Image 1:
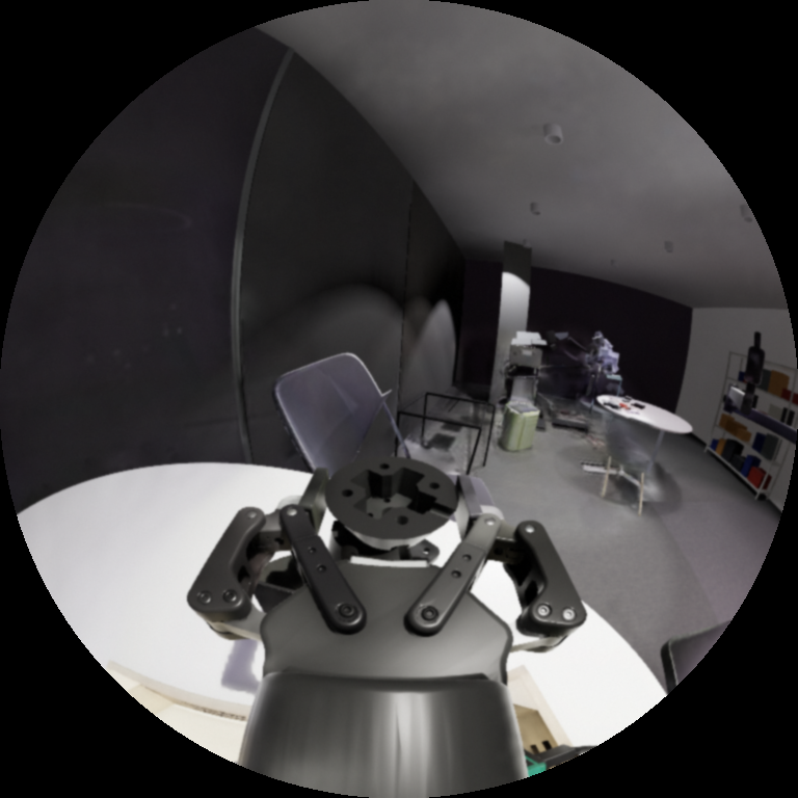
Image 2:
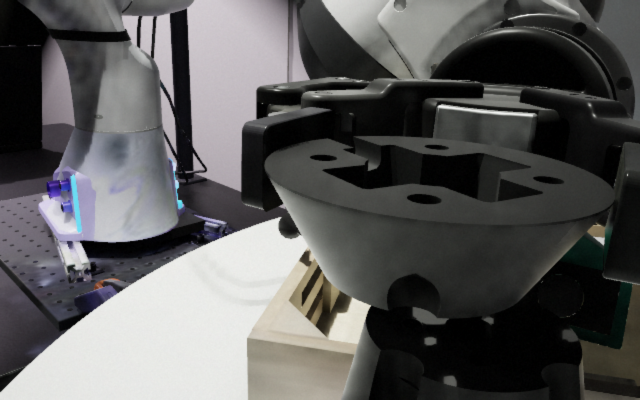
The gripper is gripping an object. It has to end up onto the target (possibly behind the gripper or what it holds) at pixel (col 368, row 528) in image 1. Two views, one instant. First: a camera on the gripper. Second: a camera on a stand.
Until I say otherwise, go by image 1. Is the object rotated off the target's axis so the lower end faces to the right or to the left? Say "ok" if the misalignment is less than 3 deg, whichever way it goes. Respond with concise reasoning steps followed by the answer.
Lower end at [390, 521]
20 mm back along its center line: [391, 496]
If it were straight, that would be at [392, 495]
The difference has a component of 0.3 px to the left
At about 1.77 px/mm, that's 0.3 / 1.77 = 0.2 mm
Its upper end leans asin(0.2 / 20) = 1° that way, so its lower end points to the right
Final answer: ok

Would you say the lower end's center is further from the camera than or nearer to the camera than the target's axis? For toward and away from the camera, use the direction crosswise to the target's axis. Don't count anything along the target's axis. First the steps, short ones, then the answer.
Image 1: lower end at [390, 521], target at [368, 528]
Image 2: lower end at [421, 269], target at [470, 327]
Let g be the gap along the axis, d the offset away from image 1's camera, and s the offset to the right in image 1
s ≈ 13.2 mm
In image 1 it looks 4.2 mm out along the axis: 0.72 g + 0.7 d - 0.04 s = 4.2
In image 2 it looks 11.4 mm out along the axis: 0.88 g - 0.48 d + 0.06 s = 11.4
Solving: g = 10.1 mm, d = -3.6 mm
Final answer: Nearer

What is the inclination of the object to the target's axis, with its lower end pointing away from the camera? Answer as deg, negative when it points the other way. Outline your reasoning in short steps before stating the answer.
If it were straight, the object would be seen about 47° from end-on
It's seen about 46° from end-on
Its upper end leans 47 - 46 = 1° nearer to the camera, so its lower end points further from the camera
Final answer: 1

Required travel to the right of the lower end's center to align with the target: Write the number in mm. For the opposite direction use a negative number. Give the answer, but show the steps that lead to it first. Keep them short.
Lower end at [390, 521], target at [368, 528]
Gap along the axis ≈ 10.1 mm
Pushed straight on, it lands at [389, 532]
Its miss has a component of 21.0 px to the right
Scale that way ≈ 1.59 px/mm
Offset = 21.0 / 1.59 = 13.2 mm
Final answer: -13.2
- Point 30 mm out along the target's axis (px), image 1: [369, 491]
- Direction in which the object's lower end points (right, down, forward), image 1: [-0.05, 0.95, 0.32]
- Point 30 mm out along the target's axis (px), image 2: [485, 202]
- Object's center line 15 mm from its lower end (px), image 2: [427, 209]
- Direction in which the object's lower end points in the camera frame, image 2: [-0.05, 0.95, 0.29]
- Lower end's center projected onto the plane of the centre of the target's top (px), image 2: [417, 308]

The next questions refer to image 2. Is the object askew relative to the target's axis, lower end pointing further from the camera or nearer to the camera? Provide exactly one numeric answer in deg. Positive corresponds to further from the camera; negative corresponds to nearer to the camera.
-1

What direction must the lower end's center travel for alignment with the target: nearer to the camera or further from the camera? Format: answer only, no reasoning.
Nearer

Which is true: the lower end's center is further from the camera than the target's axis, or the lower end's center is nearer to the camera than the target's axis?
Further

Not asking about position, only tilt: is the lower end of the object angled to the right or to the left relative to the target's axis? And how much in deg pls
1 deg left

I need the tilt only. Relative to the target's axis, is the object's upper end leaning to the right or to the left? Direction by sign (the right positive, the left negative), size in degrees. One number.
1
